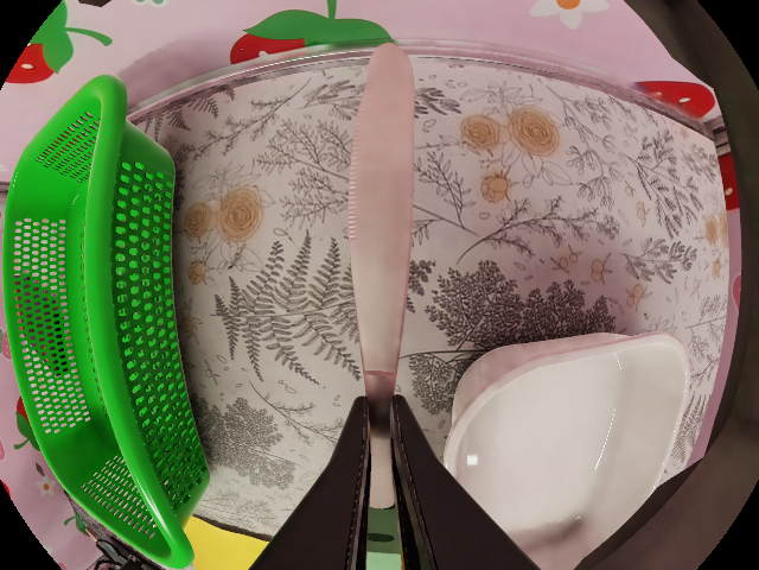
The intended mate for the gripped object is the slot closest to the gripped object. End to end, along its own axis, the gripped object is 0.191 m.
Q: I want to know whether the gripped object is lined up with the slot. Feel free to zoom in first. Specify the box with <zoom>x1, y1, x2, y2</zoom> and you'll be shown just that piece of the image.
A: <zoom>290, 400, 460, 570</zoom>
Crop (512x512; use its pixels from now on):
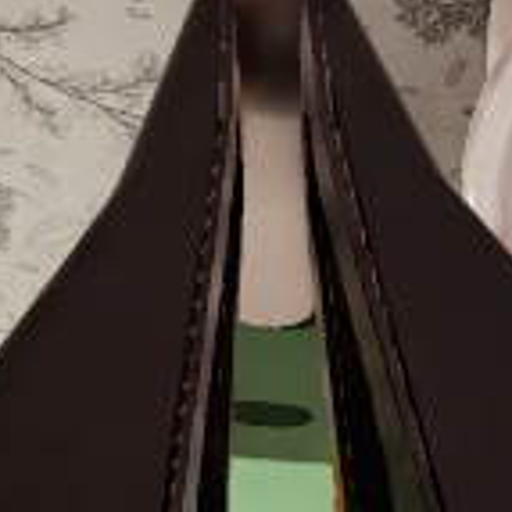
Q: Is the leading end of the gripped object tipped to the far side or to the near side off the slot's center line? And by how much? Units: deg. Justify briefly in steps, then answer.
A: Leading end at (266, 323)
50 mm back along its center line: (267, 172)
If it were straight, that would be at (270, 103)
The difference has a component of 56.6 px to the near side
At about 3.79 px/mm, that's 56.6 / 3.79 = 14.9 mm
Its back end leans asin(14.9 / 50) = 17° that way, so its leading end points to the far side
So: far side, 17°
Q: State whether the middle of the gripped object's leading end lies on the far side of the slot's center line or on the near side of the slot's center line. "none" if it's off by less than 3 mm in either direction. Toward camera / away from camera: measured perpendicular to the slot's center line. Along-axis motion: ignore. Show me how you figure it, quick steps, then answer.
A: Leading end at (266, 323), slot at (264, 414)
Gap along the axis ≈ 22.4 mm
Pushed straight in, it lands at (264, 395)
Its miss has a component of 18.7 px to the far side
Scale that way ≈ 3.75 px/mm
Offset = 18.7 / 3.75 = 5.0 mm
So: far side
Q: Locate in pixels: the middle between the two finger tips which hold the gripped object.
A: (270, 35)
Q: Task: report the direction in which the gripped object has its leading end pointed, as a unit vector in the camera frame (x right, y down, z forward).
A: [-0.01, 0.93, 0.36]
